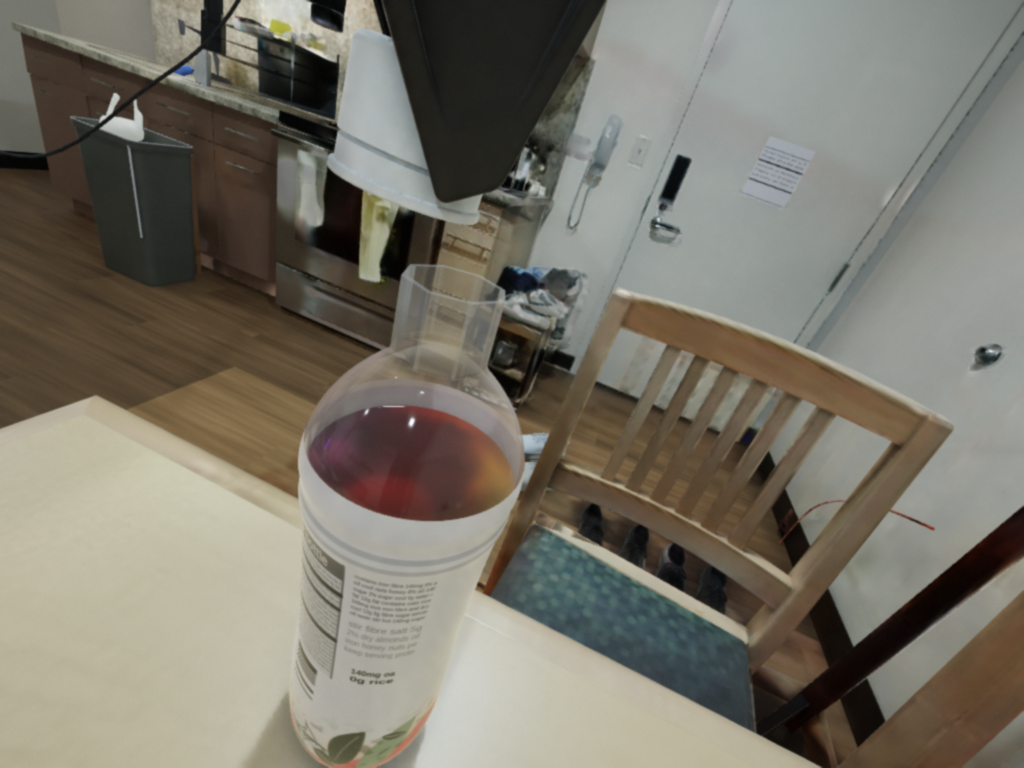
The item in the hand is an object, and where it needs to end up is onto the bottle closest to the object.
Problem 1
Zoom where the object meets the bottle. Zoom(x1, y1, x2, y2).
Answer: zoom(160, 40, 560, 440)
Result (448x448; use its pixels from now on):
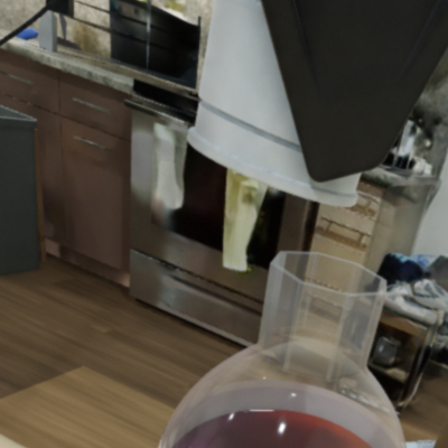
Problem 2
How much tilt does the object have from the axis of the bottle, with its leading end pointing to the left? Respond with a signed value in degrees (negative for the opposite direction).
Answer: 6
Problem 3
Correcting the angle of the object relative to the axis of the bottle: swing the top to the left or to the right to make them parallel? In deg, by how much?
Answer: Left, 6°
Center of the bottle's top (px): (332, 271)
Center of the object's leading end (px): (276, 172)
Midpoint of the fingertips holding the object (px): (334, 154)
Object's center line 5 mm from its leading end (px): (283, 145)
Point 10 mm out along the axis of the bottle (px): (343, 225)
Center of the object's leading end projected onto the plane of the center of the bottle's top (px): (263, 253)
